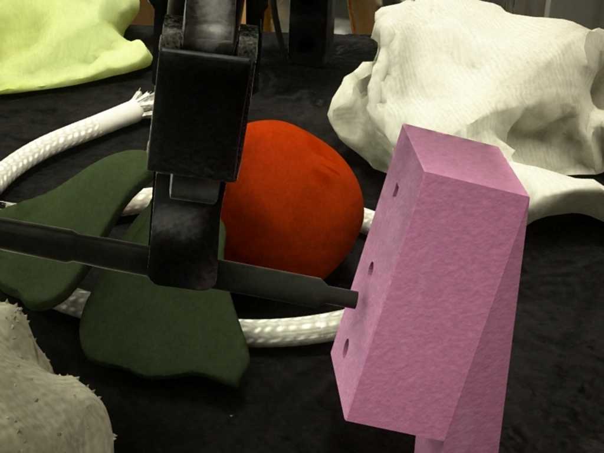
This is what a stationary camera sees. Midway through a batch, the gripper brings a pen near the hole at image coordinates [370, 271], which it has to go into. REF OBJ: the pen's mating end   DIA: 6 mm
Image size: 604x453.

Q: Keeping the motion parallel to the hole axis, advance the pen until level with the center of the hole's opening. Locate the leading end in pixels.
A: [364, 302]
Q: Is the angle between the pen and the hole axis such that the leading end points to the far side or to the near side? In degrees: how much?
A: near side, 4°
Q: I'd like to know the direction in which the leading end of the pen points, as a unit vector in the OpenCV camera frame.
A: [0.98, 0.19, 0.11]
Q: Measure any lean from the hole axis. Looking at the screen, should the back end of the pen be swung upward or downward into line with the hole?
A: upward
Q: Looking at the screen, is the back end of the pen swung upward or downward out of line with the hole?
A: downward
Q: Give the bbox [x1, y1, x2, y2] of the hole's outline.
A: [366, 261, 373, 282]
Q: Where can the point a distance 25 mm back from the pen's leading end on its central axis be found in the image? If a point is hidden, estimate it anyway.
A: [282, 286]
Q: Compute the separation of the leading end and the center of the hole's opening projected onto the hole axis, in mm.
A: 3 mm
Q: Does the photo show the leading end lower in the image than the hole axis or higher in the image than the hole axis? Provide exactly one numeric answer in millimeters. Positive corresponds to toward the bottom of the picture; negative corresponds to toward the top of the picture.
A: 10
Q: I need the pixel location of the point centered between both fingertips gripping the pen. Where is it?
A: [177, 265]
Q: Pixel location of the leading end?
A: [356, 300]
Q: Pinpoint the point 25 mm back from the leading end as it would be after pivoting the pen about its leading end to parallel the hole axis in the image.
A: [284, 283]
